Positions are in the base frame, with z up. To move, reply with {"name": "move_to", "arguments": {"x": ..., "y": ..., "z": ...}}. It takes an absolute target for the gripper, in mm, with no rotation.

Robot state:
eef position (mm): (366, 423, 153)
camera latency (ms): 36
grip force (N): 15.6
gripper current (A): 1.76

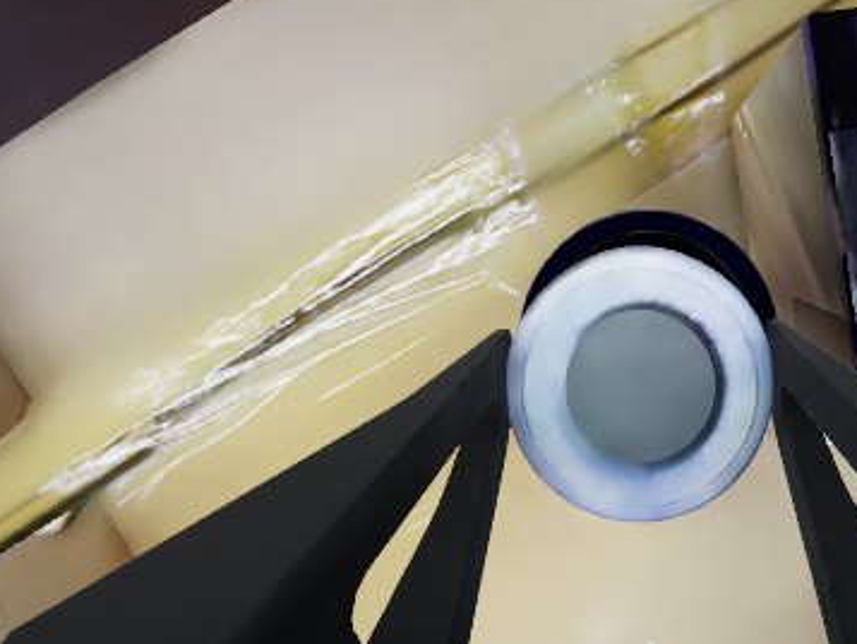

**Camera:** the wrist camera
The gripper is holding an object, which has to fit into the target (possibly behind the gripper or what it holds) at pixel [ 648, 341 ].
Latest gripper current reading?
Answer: 1.76 A
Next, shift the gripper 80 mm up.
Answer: {"name": "move_to", "arguments": {"x": 366, "y": 423, "z": 233}}
